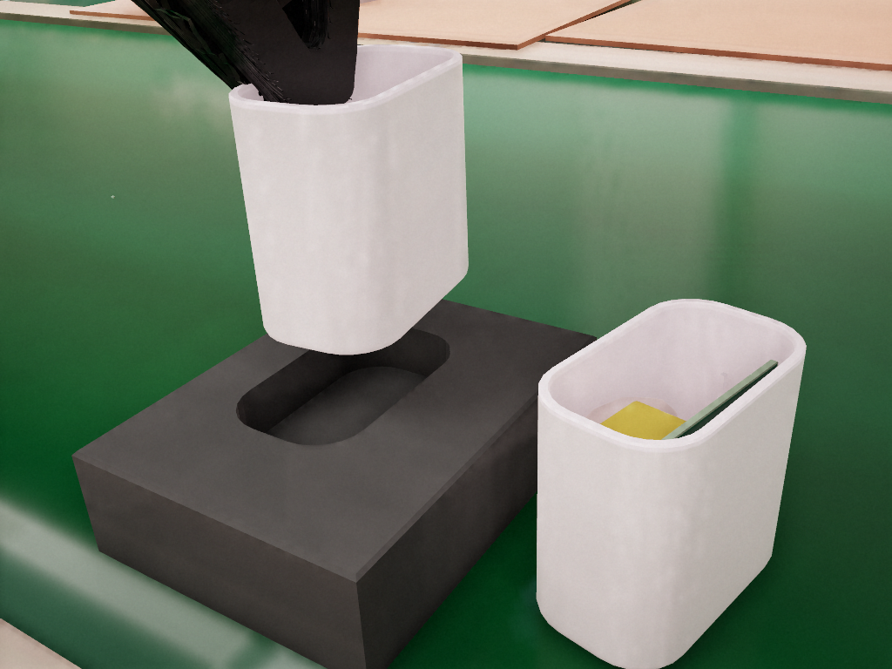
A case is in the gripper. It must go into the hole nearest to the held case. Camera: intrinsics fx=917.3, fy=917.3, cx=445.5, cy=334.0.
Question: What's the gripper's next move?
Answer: Roll the case 7° clockwise, as seen from its top. Move the case 5.9 mm to the left and 1.9 mm nearer to the camera. Then slide it straight in.

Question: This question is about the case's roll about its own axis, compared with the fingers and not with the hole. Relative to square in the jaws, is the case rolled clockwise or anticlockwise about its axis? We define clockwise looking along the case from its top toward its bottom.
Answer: Anticlockwise

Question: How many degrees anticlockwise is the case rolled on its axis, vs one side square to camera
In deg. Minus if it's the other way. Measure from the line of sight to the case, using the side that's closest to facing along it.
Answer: -32

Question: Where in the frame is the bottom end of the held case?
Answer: [371, 297]

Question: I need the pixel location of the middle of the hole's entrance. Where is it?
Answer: [348, 376]

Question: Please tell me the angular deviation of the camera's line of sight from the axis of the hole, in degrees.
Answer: 60°

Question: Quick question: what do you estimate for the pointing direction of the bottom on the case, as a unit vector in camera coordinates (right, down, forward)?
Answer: [0.04, 0.88, 0.48]

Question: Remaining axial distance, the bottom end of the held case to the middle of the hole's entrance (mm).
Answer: 15.7 mm

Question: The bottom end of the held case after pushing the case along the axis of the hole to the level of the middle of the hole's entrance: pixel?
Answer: [378, 368]
